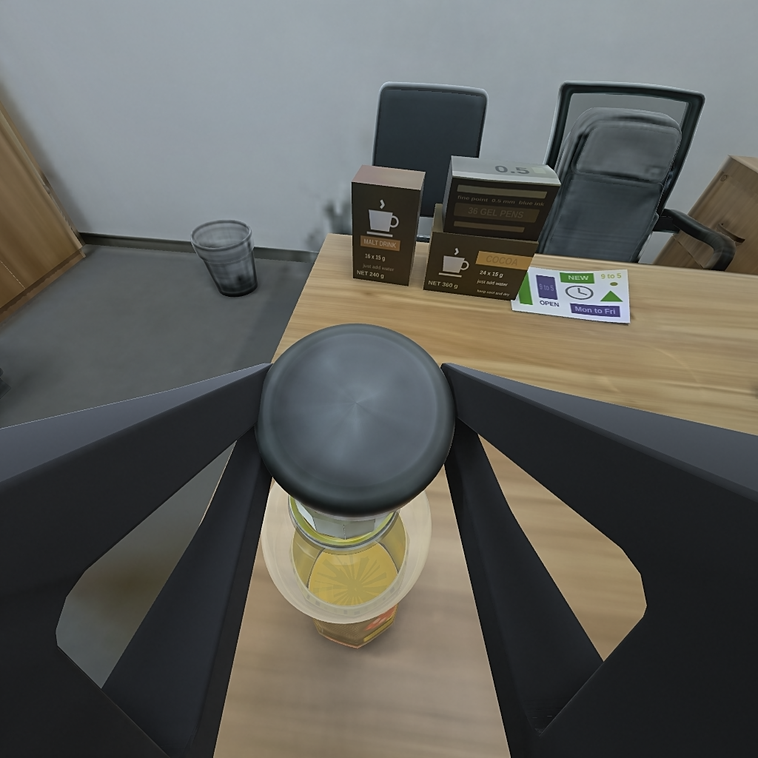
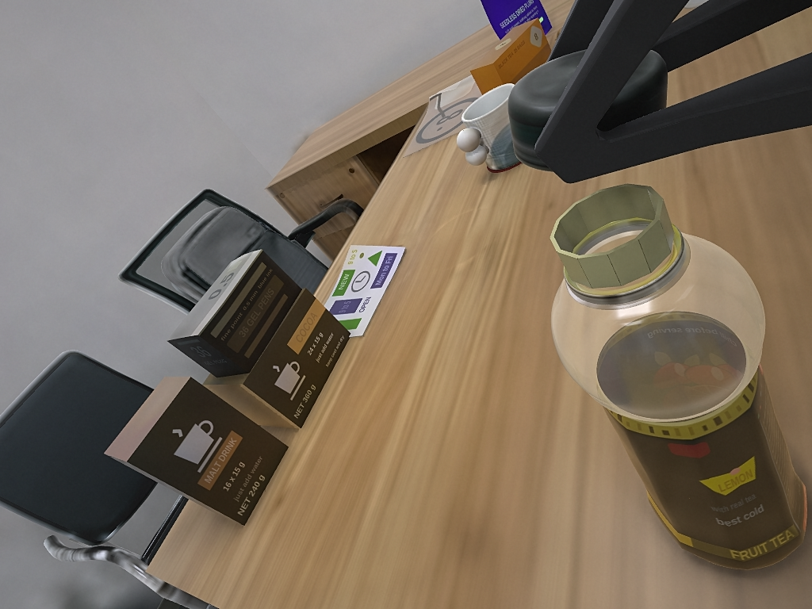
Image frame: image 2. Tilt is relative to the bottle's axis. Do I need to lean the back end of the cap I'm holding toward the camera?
No.
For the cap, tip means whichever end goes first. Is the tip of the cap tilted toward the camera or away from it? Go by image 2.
away
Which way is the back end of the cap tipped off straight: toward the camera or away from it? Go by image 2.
The back end is tipped toward the camera.
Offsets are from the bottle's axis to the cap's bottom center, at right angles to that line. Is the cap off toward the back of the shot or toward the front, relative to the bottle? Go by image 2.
Toward the back
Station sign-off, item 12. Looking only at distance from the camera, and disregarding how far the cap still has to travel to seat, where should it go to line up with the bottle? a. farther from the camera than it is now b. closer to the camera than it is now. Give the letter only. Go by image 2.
b
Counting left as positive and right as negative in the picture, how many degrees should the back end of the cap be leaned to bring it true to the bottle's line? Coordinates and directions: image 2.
16°
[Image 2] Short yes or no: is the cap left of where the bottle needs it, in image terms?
No
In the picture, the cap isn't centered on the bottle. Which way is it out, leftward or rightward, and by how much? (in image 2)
Rightward, 4.5 mm
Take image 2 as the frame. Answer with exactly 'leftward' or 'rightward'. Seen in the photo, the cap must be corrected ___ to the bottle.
leftward
